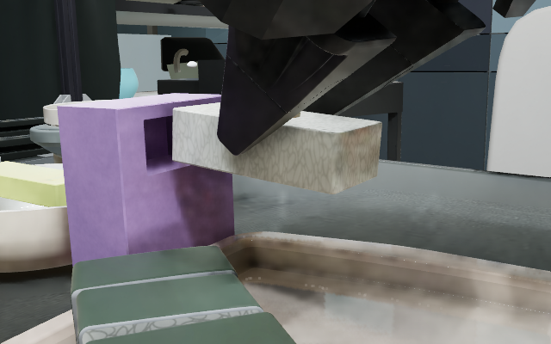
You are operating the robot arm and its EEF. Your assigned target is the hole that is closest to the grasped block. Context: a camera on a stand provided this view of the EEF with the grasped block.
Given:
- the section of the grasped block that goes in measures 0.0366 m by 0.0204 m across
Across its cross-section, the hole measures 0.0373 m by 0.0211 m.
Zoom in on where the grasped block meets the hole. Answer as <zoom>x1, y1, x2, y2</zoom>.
<zoom>90, 0, 430, 340</zoom>
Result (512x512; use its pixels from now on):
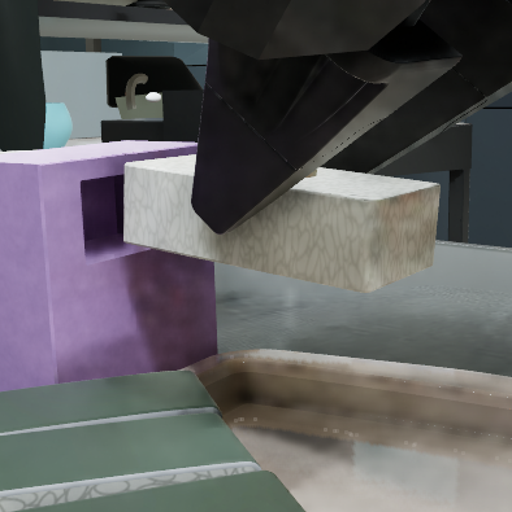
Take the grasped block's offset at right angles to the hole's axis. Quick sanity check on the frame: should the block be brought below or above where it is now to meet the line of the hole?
Below
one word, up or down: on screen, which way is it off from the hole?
up
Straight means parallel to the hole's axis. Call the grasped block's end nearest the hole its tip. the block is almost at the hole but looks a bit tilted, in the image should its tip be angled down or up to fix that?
its tip should be angled down.
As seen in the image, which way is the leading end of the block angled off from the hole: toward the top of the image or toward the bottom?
top
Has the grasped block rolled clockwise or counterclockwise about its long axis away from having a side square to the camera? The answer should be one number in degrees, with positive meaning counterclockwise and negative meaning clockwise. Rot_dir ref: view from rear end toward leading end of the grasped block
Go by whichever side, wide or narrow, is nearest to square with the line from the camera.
12
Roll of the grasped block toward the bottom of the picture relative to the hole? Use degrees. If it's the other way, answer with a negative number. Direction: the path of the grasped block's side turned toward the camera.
-1
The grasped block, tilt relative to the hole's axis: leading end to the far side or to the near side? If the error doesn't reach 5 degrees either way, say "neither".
neither
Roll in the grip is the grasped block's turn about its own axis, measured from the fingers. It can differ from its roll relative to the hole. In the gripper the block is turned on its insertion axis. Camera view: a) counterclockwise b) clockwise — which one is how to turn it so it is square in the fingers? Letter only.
a
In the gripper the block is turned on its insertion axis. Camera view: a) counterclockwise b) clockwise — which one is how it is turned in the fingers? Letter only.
b
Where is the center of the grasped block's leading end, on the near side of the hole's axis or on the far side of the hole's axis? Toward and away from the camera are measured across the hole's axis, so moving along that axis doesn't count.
Far side
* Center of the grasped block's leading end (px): [167, 195]
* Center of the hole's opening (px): [135, 212]
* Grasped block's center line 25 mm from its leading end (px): [243, 208]
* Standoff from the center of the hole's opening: 3.1 mm
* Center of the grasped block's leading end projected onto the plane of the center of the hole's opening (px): [158, 194]
